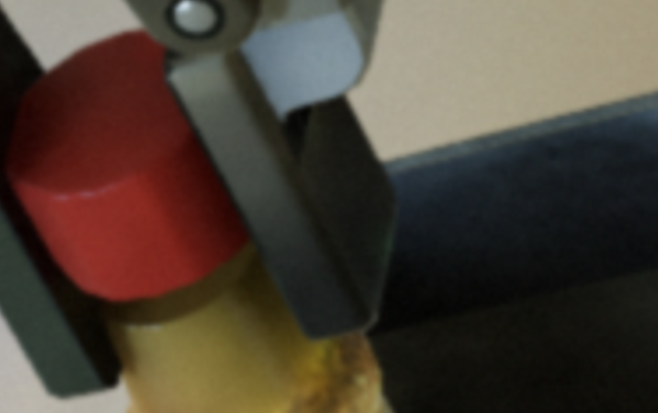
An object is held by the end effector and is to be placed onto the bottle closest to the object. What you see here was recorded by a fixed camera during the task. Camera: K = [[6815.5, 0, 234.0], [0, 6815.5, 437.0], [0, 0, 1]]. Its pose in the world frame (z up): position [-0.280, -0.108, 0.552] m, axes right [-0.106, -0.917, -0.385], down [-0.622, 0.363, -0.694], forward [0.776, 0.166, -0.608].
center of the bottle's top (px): [175, 262]
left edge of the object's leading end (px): [64, 274]
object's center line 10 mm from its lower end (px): [128, 142]
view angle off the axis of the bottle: 54°
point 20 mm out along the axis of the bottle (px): [95, 116]
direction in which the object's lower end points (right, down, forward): [0.39, 0.70, 0.60]
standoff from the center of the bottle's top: 7.1 mm
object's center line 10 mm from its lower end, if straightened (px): [129, 142]
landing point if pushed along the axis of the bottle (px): [197, 267]

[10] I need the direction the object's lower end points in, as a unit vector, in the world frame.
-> [-0.01, -0.01, -1.00]

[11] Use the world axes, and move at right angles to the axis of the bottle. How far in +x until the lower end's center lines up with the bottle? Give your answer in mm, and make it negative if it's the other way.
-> 2.2

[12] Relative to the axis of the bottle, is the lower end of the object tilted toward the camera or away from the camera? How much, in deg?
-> toward, 1°

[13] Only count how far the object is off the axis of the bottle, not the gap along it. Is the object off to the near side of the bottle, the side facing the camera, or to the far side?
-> near

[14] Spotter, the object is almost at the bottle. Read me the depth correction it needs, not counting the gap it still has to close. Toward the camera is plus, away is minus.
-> -2.6 mm

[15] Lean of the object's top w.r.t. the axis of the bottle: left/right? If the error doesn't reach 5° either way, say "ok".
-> ok

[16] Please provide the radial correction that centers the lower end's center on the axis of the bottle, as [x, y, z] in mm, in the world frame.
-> [2.2, 2.2, 0.0]

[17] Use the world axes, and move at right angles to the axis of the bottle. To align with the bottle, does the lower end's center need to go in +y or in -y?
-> +y
